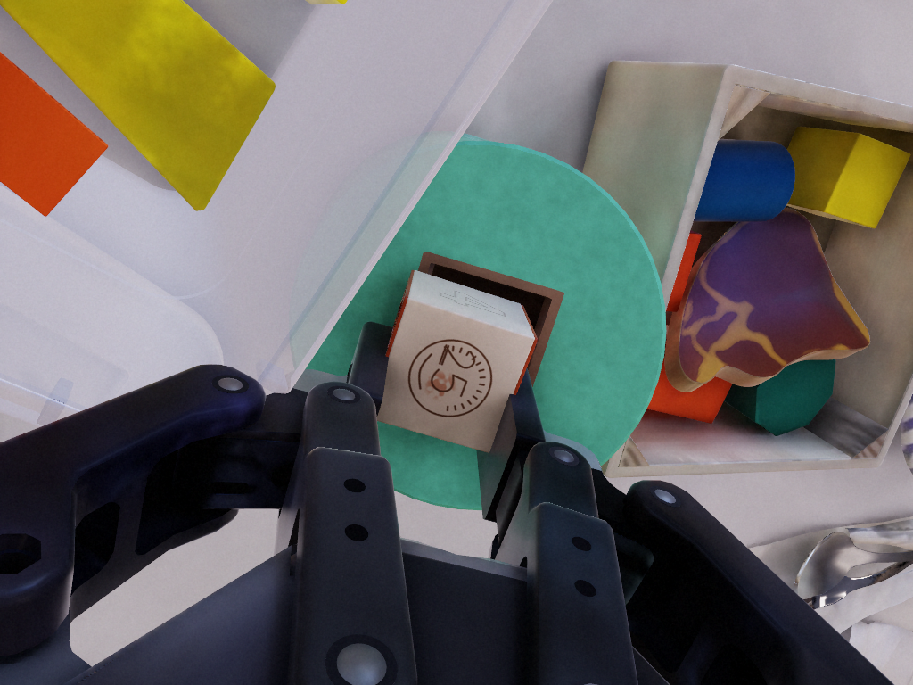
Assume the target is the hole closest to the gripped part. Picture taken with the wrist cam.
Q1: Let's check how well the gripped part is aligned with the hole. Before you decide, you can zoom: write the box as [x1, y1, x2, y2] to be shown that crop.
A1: [320, 180, 630, 490]
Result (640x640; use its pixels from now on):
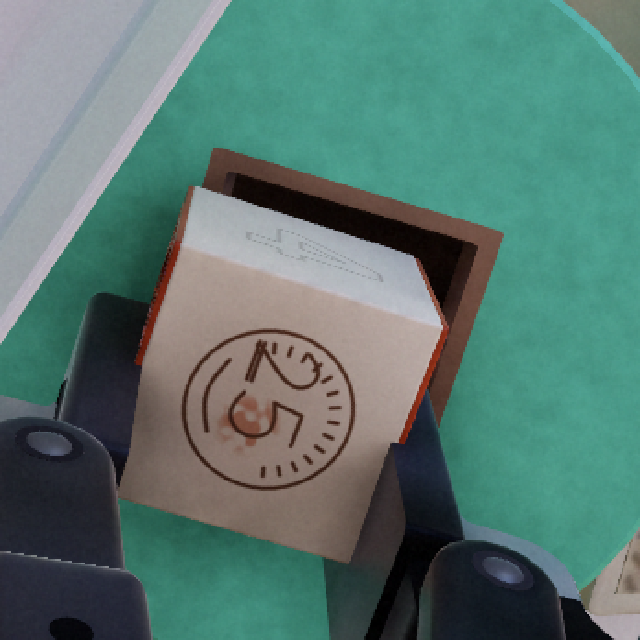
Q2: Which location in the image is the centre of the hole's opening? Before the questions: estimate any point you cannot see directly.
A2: [316, 325]
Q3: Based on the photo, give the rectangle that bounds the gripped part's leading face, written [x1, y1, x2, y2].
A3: [119, 181, 419, 463]
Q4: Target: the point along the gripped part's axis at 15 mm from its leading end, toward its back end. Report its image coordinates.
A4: [270, 367]
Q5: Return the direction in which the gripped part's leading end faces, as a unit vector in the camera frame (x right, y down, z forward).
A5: [-0.03, -0.30, 0.95]
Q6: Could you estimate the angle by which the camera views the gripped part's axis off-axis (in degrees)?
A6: 17
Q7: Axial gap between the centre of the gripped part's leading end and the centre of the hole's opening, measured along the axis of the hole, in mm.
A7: Unclear when looking along the axis: roughly 0 to 13 mm. A look from the side would settle it.
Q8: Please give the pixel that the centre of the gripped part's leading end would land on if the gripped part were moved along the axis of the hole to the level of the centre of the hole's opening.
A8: [269, 323]
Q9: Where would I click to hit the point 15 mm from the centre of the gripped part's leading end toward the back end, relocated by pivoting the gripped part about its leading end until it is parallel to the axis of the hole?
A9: [256, 356]
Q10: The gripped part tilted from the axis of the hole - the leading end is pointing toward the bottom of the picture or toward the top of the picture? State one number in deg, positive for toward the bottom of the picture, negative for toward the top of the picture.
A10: -5
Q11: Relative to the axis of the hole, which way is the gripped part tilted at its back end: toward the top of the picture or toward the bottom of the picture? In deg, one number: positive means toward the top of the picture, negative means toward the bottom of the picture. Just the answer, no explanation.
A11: -5
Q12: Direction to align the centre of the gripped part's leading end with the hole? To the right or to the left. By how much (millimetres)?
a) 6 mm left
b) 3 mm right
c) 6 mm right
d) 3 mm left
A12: c
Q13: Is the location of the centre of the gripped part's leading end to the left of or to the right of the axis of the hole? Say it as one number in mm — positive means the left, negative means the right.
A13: 6
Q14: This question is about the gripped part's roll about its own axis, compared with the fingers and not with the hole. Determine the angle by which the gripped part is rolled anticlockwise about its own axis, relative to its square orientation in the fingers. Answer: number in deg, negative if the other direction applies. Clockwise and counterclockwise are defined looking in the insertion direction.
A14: -1
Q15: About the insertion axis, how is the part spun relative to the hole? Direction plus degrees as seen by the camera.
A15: CW 3°
